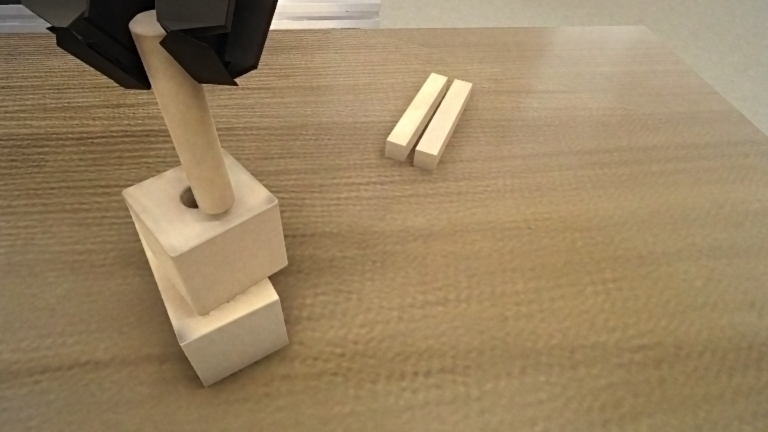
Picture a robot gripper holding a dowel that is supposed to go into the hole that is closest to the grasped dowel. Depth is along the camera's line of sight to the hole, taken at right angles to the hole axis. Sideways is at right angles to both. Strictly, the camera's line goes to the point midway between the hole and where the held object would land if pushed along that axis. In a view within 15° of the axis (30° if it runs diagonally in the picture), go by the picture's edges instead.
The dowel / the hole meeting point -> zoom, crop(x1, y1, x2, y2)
crop(150, 80, 360, 290)
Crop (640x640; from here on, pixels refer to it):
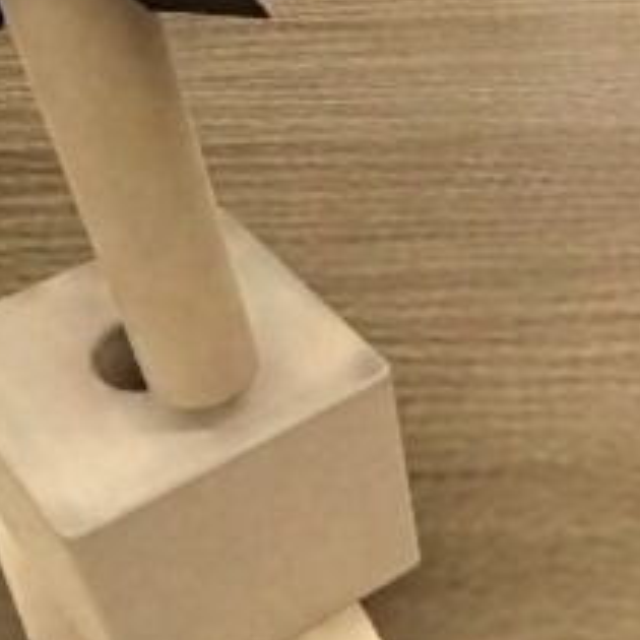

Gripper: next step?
Move the dowel 4 mm left and 7 mm farther from the camera. Then slide it straight in.
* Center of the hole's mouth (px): (148, 348)
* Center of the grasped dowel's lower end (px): (204, 370)
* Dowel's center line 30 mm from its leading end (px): (104, 71)
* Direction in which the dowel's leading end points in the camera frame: [-0.05, 0.66, 0.75]
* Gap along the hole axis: 2 mm
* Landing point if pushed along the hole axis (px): (209, 388)
